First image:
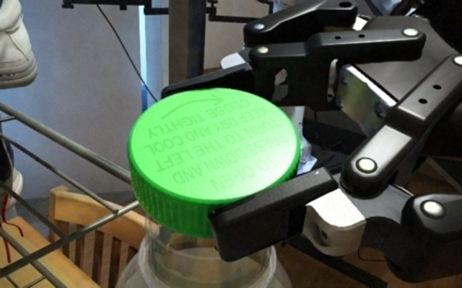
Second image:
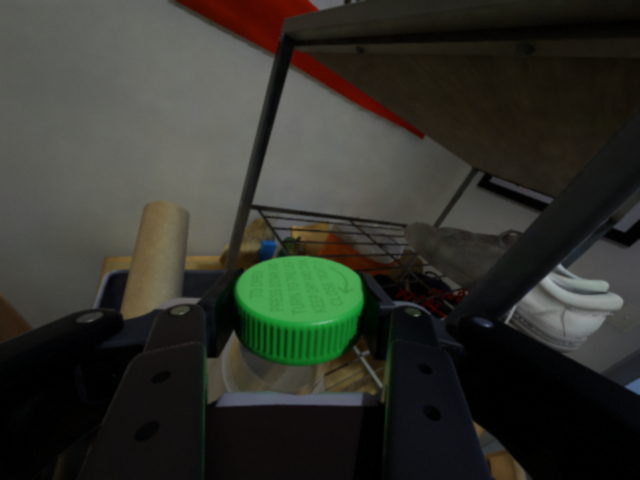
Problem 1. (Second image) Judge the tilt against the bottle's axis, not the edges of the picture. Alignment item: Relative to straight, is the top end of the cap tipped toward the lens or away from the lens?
The top end is tipped 3° away from the lens.

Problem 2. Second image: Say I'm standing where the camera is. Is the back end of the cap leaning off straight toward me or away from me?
Away

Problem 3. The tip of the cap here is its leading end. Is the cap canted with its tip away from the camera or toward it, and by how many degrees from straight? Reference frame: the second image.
Tip toward the camera, 3°

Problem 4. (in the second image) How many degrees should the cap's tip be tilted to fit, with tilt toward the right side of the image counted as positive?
-20°
